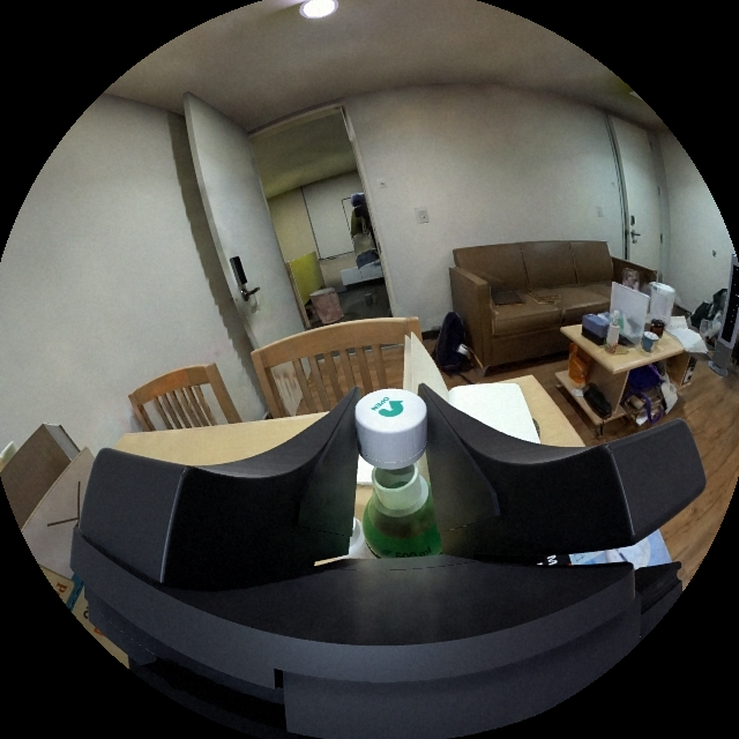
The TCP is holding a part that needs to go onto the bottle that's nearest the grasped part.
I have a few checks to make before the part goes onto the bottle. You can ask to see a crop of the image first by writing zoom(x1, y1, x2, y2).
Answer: zoom(300, 370, 470, 540)
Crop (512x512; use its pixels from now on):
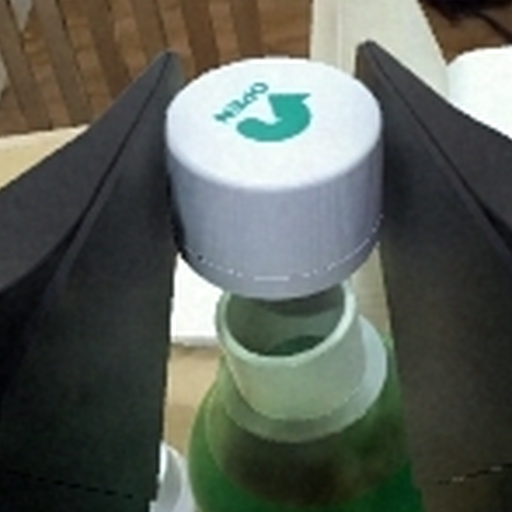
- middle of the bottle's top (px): (284, 307)
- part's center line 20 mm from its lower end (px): (272, 117)
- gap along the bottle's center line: 25.4 mm
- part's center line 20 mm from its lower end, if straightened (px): (249, 121)
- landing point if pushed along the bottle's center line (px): (302, 320)
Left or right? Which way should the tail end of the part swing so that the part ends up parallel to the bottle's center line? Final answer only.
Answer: left
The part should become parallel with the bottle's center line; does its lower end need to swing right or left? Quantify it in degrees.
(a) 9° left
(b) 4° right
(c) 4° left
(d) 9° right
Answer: d
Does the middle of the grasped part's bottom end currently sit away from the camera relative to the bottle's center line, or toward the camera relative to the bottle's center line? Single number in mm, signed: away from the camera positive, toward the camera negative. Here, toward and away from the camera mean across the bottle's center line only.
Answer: -3.9
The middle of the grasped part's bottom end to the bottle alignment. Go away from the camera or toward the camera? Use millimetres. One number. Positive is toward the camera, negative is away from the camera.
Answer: -3.9
